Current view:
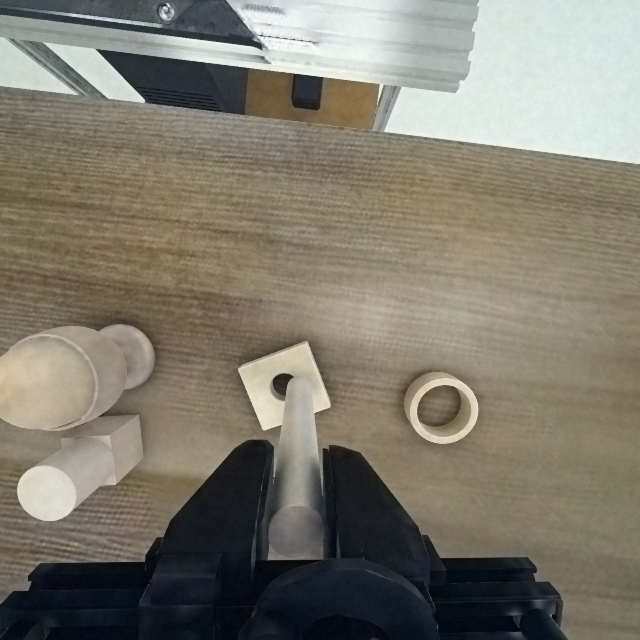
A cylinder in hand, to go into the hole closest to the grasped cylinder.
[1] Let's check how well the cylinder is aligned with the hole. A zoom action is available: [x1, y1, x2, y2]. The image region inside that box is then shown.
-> [240, 330, 350, 440]
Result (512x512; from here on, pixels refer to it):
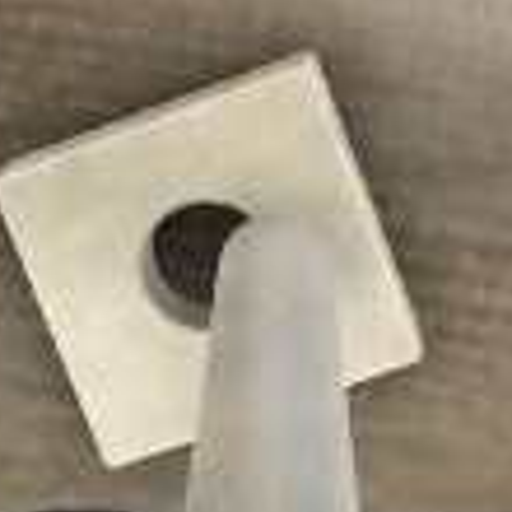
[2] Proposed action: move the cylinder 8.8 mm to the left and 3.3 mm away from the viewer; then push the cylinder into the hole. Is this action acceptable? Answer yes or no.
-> No. Swing the cylinder's tail end 4.2° to the left and 2.3° away from the viewer, pivoting on its leading end. Then make that move, and push it straight in.
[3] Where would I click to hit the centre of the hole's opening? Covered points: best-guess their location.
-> (206, 266)
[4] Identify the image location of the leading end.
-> (275, 268)
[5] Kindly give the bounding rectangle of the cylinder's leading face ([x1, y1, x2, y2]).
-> [218, 212, 332, 323]
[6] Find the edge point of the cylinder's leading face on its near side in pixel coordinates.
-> (292, 215)
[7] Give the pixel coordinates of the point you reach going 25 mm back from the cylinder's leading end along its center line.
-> (277, 334)
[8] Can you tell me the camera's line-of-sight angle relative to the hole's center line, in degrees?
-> 19.1
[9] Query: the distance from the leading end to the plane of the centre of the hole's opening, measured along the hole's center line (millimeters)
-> 2.3
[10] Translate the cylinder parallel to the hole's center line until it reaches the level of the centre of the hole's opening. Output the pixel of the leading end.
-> (277, 263)
